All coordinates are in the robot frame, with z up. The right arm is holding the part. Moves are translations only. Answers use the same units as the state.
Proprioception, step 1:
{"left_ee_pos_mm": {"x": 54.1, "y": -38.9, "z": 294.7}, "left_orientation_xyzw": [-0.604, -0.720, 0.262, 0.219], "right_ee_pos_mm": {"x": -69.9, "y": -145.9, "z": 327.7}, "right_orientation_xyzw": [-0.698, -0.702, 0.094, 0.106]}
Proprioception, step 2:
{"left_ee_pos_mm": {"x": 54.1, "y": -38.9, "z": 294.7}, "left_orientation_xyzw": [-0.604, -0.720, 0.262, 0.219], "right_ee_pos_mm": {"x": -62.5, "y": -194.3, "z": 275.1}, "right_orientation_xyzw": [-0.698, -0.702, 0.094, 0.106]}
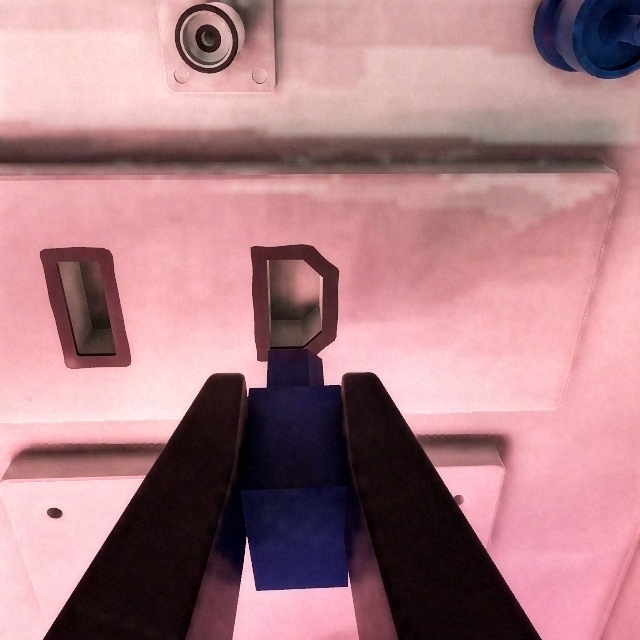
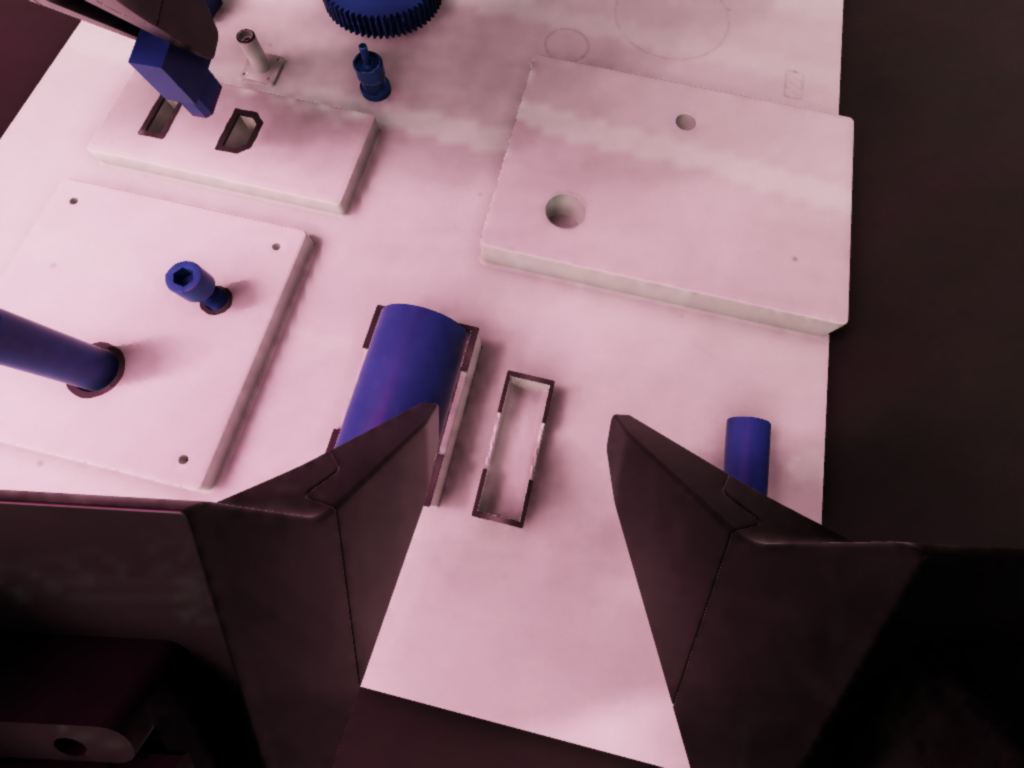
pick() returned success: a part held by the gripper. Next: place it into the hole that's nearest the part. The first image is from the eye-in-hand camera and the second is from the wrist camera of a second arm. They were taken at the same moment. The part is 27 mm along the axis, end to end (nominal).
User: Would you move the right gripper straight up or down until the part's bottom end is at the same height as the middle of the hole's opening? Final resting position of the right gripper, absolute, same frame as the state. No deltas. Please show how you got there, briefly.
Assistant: Now at {"x": -62.5, "y": -194.3, "z": 275.1}
Move by {"x": 0.0, "y": 0.0, "z": -20.1}
x: -62.5 + 0.0 = -62.5
y: -194.3 + 0.0 = -194.3
z: 275.1 - 20.1 = 255.0
Answer: {"x": -62.5, "y": -194.3, "z": 255.0}
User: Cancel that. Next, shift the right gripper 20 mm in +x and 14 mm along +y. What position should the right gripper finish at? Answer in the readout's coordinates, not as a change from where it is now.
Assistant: {"x": -42.5, "y": -180.3, "z": 275.1}
